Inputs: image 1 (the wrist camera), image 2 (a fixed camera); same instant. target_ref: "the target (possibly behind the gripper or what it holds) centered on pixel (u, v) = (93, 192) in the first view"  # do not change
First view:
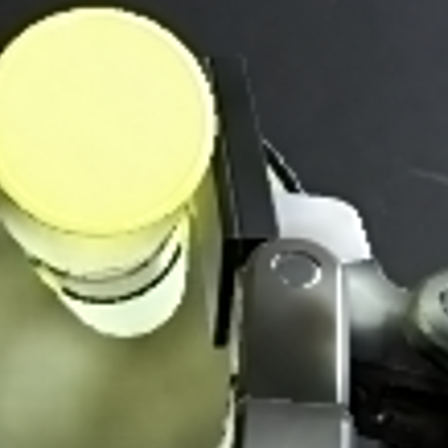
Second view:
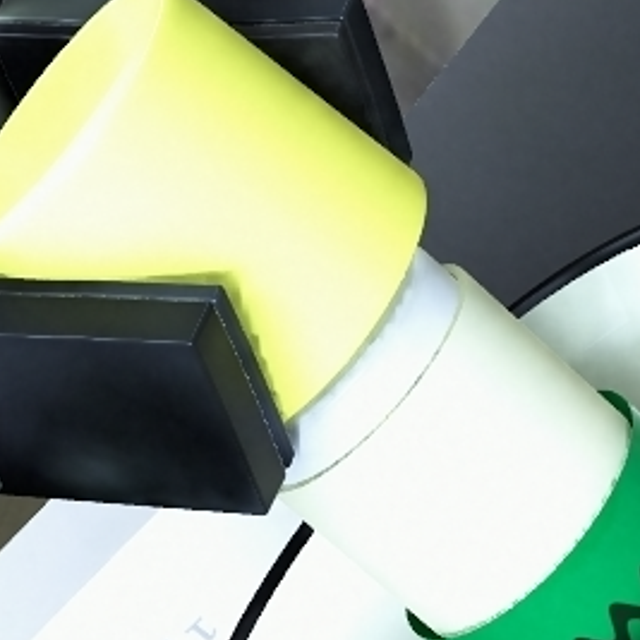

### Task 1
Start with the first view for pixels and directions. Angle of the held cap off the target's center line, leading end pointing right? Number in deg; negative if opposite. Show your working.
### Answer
Leading end at (89, 171)
20 mm back along its center line: (94, 137)
If it were straight, that would be at (78, 140)
The difference has a component of 15.7 px right
At about 7.5 px/mm, that's 15.7 / 7.5 = 2.1 mm
Its tail end leans asin(2.1 / 20) = 6° that way, so its leading end points left
So: -6

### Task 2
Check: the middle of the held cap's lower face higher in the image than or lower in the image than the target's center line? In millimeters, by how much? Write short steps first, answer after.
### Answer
Leading end at (89, 171), target at (93, 192)
Gap along the axis ≈ 3.3 mm
Pushed straight on, it lands at (90, 175)
Its miss has a component of 16.6 px up in the image
Scale that way ≈ 6.43 px/mm
Offset = 16.6 / 6.43 = 2.6 mm
So: higher, 2.6 mm

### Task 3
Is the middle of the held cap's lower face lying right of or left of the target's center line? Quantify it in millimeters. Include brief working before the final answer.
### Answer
Leading end at (89, 171), target at (93, 192)
Gap along the axis ≈ 3.3 mm
Pushed straight on, it lands at (90, 175)
Its miss has a component of 2.4 px left
Scale that way ≈ 6.54 px/mm
Offset = 2.4 / 6.54 = 0.4 mm
So: left, 0.4 mm

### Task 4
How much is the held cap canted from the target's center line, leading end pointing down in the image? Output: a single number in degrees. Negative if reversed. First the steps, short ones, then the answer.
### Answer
Leading end at (89, 171)
20 mm back along its center line: (94, 137)
If it were straight, that would be at (78, 140)
The difference has a component of 2.8 px up in the image
At about 7.31 px/mm, that's 2.8 / 7.31 = 0.4 mm
Its tail end leans asin(0.4 / 20) = 1° that way, so its leading end points down in the image
So: 1
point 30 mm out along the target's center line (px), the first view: (77, 147)
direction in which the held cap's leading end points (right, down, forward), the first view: [-0.04, 0.23, 0.97]
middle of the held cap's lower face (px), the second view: (313, 306)
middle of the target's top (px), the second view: (322, 342)
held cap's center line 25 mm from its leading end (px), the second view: (95, 142)
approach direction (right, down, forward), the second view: [0.73, 0.64, 0.25]
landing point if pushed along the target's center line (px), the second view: (340, 329)
